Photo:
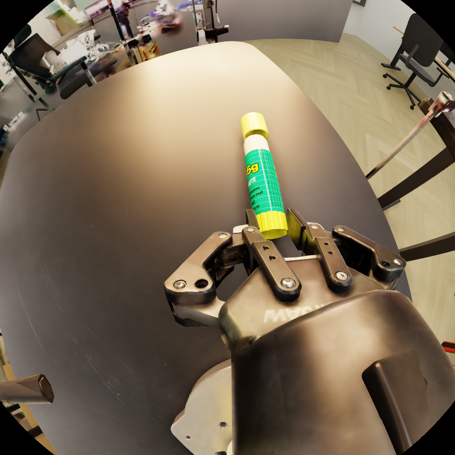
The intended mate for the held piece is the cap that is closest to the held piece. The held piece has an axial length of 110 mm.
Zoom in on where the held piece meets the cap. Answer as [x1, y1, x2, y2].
[190, 120, 310, 240]
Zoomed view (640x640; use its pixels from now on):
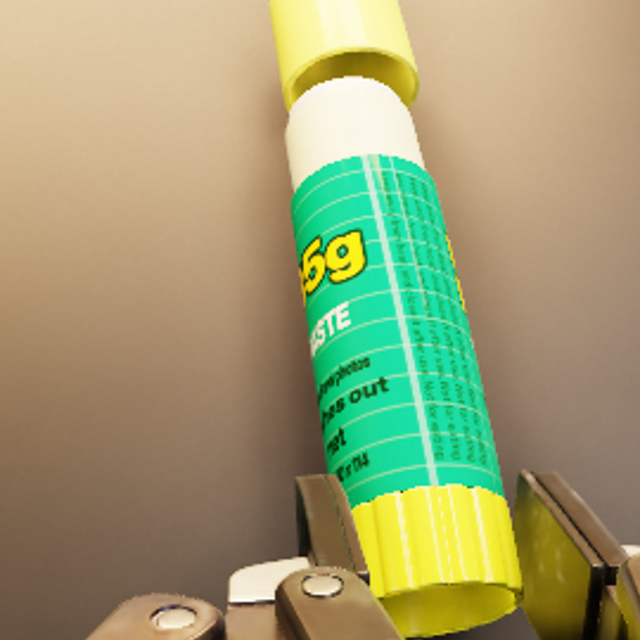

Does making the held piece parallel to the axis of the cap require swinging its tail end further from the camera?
yes

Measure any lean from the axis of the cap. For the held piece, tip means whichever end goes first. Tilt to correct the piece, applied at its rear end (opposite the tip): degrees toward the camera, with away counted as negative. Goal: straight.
-4°
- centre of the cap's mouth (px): (352, 93)
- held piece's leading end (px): (345, 116)
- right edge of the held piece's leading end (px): (402, 106)
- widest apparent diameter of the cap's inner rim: 126 px
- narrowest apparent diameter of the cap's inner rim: 79 px
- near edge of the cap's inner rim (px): (343, 52)
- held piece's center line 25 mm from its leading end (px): (364, 204)
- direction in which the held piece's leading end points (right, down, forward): [-0.07, -0.94, 0.34]
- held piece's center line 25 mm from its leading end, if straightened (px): (364, 210)
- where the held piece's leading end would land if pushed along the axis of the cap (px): (339, 86)
